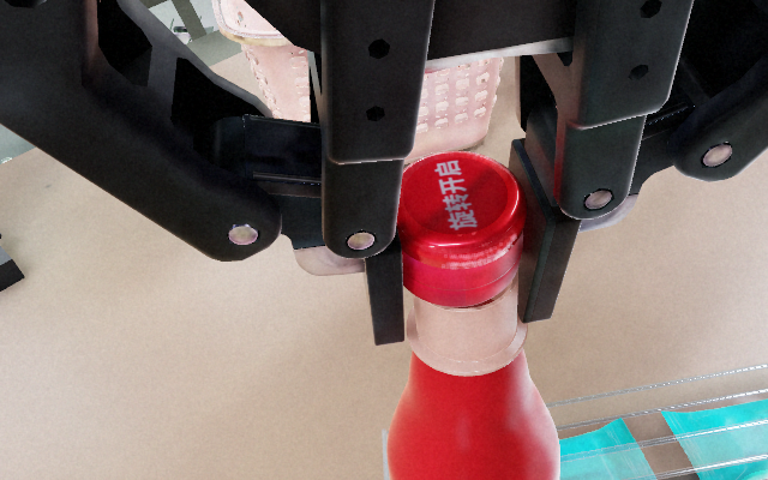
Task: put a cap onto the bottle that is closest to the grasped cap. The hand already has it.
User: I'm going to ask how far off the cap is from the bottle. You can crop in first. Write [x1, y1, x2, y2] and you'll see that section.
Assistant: [340, 110, 590, 360]
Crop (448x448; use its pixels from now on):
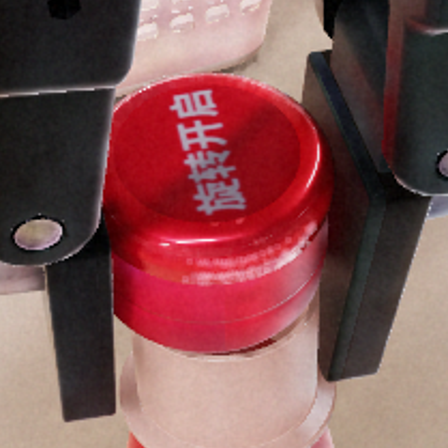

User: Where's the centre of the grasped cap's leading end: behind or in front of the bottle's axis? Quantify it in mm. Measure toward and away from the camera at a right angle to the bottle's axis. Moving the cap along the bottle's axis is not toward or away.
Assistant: behind, 1.8 mm

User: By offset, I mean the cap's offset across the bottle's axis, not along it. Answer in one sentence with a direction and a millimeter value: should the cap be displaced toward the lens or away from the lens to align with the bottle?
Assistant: It should be displaced 1.8 mm toward the lens.

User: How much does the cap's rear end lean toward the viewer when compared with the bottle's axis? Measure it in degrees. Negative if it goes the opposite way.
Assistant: 11

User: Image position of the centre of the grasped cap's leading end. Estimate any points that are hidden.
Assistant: (204, 257)

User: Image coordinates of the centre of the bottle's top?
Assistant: (221, 288)

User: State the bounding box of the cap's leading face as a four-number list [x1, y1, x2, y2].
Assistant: [90, 170, 321, 356]

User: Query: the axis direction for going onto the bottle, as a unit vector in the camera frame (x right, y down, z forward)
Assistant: [0.11, 0.75, 0.65]

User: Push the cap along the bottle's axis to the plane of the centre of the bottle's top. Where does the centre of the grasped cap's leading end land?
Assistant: (206, 279)

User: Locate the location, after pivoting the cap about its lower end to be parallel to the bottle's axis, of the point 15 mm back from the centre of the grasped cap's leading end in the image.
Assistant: (200, 158)

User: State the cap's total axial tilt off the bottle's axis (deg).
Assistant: 11°
